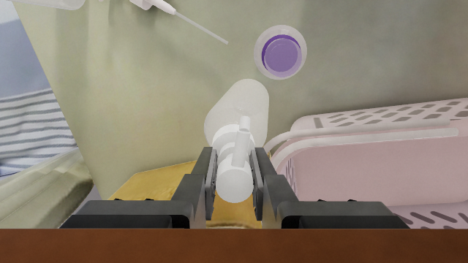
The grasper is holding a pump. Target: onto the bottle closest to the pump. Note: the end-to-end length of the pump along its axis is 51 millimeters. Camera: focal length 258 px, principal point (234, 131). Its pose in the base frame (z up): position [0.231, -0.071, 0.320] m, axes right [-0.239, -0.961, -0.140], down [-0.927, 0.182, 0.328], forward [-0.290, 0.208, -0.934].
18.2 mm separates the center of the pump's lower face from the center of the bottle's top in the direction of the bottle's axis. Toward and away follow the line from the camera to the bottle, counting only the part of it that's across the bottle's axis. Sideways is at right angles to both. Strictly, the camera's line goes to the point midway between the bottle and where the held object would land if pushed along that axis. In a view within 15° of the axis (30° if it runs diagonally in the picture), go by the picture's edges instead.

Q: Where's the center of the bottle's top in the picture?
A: (232, 137)
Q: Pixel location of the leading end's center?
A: (233, 144)
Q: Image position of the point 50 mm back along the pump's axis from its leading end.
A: (235, 182)
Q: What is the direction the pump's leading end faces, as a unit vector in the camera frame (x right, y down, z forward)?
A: [-0.02, -0.26, 0.96]
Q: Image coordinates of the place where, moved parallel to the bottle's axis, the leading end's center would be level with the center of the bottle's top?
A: (237, 133)
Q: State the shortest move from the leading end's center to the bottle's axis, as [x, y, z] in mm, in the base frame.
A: [-1.6, 3.7, 0.0]
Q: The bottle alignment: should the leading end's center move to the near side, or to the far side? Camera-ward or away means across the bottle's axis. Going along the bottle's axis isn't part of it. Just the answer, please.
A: Far side
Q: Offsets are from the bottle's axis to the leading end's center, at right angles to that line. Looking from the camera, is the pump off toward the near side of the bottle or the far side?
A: Near side
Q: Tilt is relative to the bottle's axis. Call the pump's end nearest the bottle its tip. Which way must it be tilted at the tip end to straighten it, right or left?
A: right
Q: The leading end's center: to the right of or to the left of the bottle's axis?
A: Right
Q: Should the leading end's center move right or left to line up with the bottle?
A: Left
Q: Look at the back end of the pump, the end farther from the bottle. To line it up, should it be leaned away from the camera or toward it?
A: Away
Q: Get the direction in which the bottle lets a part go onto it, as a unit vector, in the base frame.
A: [0.00, 0.00, -1.00]
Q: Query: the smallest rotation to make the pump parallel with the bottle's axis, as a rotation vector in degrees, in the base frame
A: [-10, -2, 0]
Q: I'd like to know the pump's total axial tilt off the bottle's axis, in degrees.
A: 10°
